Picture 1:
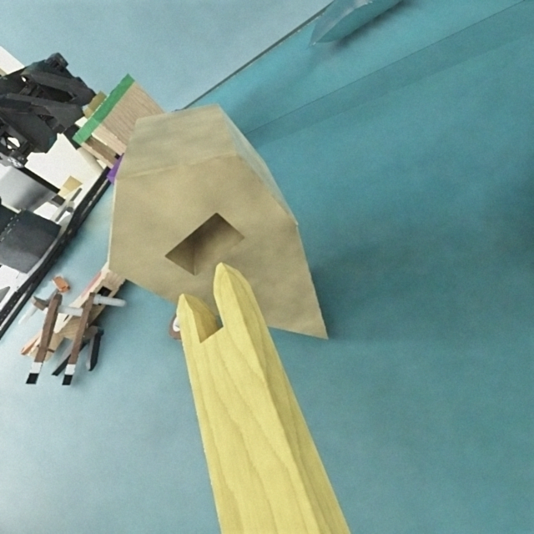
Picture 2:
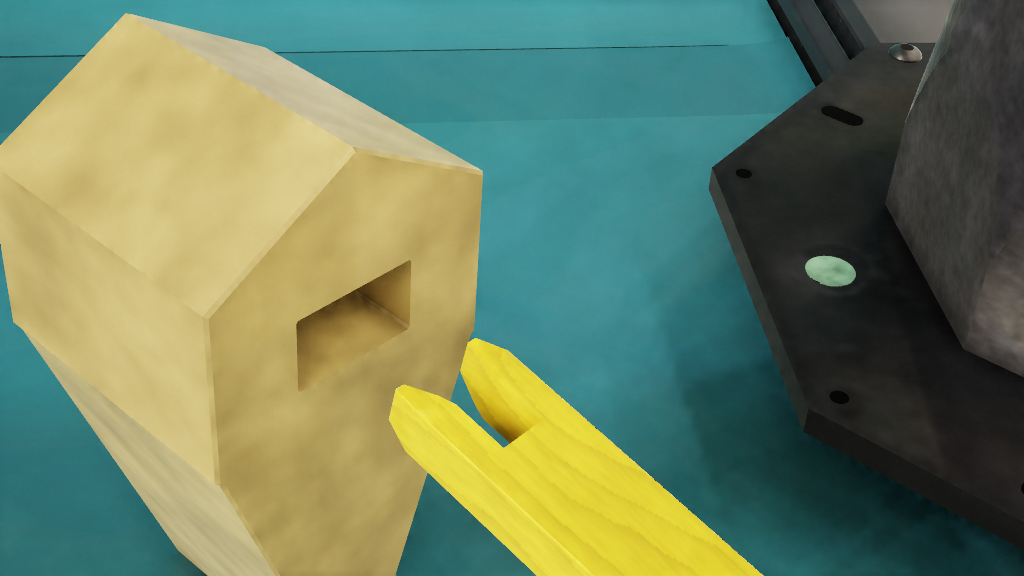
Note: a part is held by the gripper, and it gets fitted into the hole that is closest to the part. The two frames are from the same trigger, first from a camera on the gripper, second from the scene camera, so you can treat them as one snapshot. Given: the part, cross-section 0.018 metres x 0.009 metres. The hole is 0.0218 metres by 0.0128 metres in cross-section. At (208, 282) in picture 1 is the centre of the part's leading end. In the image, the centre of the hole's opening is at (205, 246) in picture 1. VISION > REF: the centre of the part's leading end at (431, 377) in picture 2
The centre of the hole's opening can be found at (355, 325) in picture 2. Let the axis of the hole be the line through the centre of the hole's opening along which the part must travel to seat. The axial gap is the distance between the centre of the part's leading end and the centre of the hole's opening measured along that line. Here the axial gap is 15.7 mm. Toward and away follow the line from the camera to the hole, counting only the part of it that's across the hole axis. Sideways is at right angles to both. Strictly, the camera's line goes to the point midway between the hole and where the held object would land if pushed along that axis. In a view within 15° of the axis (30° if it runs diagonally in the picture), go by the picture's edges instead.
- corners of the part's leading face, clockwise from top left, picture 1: (177, 296), (221, 260), (239, 269), (197, 302)
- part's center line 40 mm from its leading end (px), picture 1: (259, 450)
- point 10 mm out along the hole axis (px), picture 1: (207, 268)
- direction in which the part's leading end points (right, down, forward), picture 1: [-0.35, -0.75, 0.56]
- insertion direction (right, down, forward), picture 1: [-0.22, -0.66, 0.72]
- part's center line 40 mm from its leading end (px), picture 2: (645, 571)
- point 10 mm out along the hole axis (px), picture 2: (403, 357)
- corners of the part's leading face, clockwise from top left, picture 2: (392, 388), (477, 333), (468, 366), (385, 421)
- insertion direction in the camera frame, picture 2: [-0.73, -0.45, 0.52]
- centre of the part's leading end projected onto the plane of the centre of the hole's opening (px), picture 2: (355, 325)
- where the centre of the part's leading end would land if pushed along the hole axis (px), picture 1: (204, 246)
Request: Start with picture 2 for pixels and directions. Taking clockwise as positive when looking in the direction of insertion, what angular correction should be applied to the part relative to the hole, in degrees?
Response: 2°
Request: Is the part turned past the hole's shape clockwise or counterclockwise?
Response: counterclockwise
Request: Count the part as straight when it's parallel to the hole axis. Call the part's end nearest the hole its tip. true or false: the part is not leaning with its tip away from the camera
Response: true
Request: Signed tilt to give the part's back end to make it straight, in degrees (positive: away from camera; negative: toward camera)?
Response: -10°
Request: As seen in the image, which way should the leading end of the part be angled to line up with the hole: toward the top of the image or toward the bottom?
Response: bottom
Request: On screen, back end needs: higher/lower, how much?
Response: Higher, 8°
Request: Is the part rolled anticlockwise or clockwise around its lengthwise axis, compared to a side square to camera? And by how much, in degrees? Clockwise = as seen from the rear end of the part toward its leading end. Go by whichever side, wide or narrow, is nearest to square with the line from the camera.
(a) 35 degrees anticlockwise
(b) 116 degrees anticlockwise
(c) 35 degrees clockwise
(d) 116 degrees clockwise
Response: c
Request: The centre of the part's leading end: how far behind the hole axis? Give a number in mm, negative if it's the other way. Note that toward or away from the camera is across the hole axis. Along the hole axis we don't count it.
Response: -0.1
